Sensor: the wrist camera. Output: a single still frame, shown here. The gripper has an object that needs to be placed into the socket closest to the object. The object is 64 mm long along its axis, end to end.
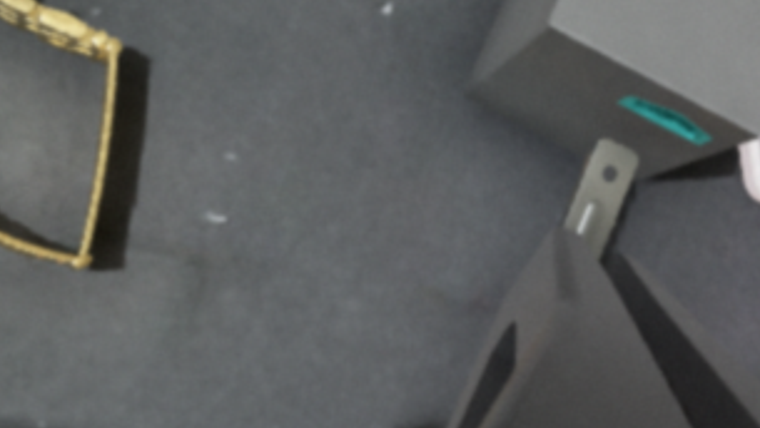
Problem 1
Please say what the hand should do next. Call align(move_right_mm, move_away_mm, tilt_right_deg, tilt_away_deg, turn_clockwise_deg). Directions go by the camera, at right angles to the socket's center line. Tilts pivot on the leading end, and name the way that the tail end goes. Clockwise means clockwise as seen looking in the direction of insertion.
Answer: align(4.8, 0.3, 1, -8, 0)
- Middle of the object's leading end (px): (619, 144)
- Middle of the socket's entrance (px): (668, 119)
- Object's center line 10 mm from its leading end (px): (591, 214)
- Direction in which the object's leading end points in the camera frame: [0.38, -0.91, 0.18]
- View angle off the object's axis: 79°
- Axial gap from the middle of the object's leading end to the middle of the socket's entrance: 6.0 mm
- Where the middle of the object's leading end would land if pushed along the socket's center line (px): (634, 105)
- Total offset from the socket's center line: 4.8 mm
